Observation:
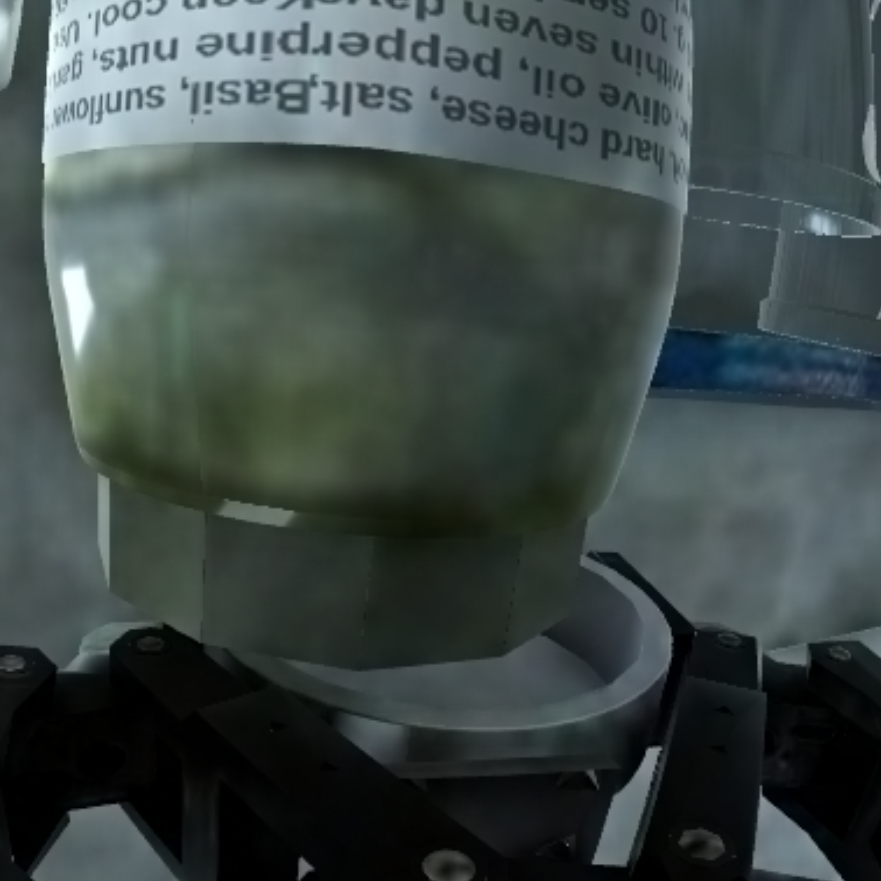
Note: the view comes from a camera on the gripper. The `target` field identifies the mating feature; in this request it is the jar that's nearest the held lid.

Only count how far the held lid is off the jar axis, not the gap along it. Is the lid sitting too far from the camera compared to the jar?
Yes
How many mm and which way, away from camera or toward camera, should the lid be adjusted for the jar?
9 mm toward the camera.
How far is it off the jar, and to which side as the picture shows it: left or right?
16 mm to the right
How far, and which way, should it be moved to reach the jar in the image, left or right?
16 mm left
